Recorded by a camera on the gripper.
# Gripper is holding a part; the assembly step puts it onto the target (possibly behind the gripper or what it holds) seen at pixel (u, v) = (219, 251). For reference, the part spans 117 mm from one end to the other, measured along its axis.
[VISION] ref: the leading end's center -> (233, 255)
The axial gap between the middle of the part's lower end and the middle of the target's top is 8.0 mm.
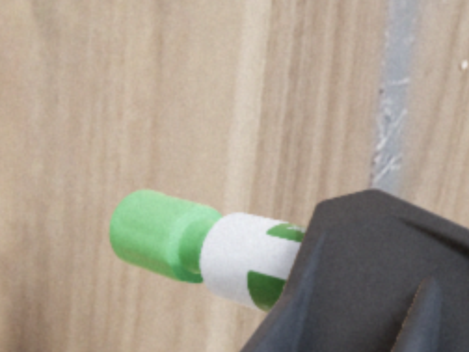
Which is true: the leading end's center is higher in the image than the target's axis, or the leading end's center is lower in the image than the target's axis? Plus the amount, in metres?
0.000 m
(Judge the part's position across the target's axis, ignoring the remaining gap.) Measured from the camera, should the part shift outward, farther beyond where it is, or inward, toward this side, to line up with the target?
Outward
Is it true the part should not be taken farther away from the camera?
No
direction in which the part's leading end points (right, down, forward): [-0.73, -0.17, 0.66]
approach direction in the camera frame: [-0.72, -0.20, 0.67]
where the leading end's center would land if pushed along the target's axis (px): (207, 248)
